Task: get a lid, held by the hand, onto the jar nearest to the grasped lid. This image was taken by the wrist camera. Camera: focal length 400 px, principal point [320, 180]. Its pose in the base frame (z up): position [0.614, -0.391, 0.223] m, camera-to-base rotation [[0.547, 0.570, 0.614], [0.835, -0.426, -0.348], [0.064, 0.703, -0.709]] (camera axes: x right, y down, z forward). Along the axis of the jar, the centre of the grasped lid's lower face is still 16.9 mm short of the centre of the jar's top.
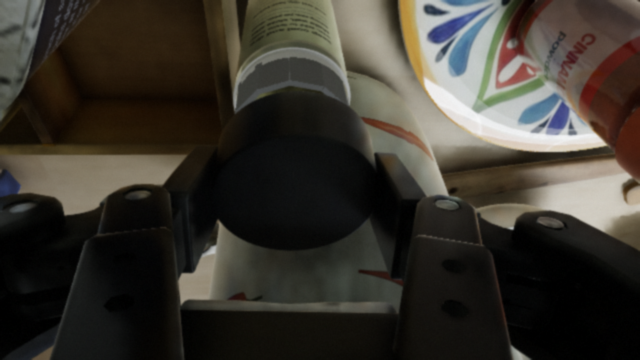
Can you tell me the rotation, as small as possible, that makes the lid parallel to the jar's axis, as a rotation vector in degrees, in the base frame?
[0, 0, 0]

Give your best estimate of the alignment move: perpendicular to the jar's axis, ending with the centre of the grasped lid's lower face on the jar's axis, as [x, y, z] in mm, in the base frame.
[3.4, -2.6, 0.0]

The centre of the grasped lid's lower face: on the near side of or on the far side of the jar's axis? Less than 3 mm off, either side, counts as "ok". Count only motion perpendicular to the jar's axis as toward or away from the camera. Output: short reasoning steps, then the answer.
Leading end at [295, 156], jar at [294, 134]
Gap along the axis ≈ 16.9 mm
Pushed straight on, it lands at [294, 125]
Its miss has a component of 9.7 px to the near side
Scale that way ≈ 2.24 px/mm
Offset = 9.7 / 2.24 = 4.3 mm
Answer: Near side

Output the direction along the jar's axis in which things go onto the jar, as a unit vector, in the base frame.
[0.00, 0.00, -1.00]

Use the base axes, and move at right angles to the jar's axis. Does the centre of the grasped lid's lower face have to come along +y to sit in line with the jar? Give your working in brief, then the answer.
Move right ≈ -0.2 mm, along [0.57, 0.82, 0.00]
Move to the far side ≈ 4.3 mm, along [0.82, -0.57, 0.00]
y: -0.2 × 0.82 + 4.3 × -0.57 = -2.6 mm
Answer: No

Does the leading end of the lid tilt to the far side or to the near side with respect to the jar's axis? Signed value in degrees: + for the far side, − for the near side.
0

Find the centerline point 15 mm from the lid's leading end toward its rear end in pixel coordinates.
[296, 190]

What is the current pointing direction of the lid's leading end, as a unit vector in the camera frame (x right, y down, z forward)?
[-0.06, -0.70, 0.71]
